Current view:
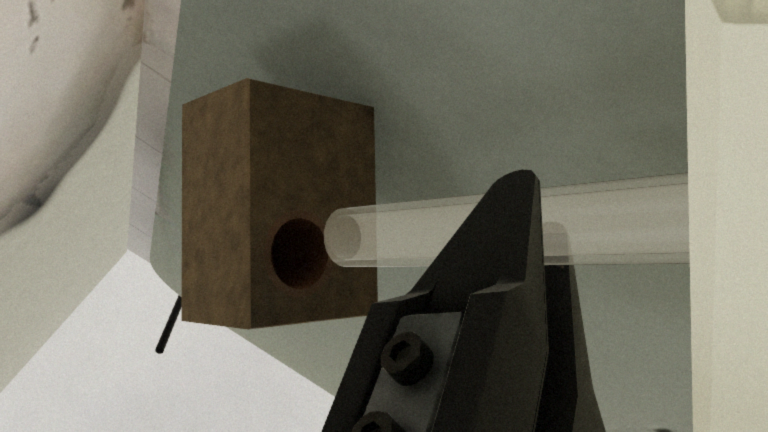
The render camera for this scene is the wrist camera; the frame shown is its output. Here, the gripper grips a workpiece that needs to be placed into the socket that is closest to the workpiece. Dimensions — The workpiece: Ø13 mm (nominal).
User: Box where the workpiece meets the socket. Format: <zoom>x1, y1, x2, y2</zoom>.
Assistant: <zoom>180, 60, 460, 340</zoom>
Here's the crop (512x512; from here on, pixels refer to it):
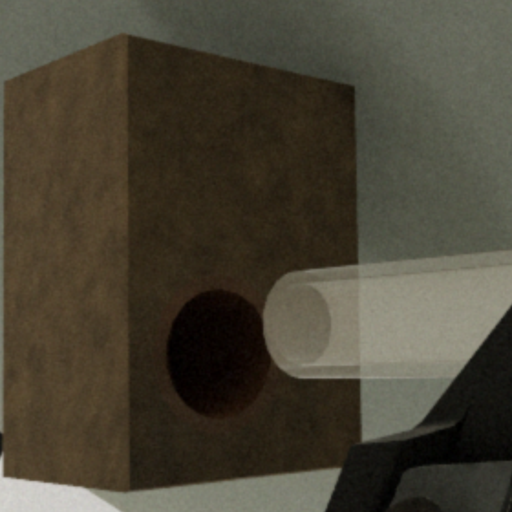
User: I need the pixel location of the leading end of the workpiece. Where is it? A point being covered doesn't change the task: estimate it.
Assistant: (302, 324)
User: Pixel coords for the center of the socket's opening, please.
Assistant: (220, 353)
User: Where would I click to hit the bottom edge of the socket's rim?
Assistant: (223, 419)
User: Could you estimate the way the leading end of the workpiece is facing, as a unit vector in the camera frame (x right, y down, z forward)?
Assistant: [-0.75, 0.06, 0.66]
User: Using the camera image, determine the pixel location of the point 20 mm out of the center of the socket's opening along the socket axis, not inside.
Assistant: (334, 350)
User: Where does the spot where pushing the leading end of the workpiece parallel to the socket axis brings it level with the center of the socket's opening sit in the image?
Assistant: (264, 326)
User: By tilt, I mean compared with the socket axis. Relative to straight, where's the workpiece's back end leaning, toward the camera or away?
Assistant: It's leaning away from the camera.
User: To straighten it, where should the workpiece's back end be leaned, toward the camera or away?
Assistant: It should be leaned toward the camera.
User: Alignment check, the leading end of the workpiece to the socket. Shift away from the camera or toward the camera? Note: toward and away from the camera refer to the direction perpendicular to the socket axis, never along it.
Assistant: toward
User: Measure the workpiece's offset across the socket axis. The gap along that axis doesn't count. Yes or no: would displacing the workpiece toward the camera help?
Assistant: Yes
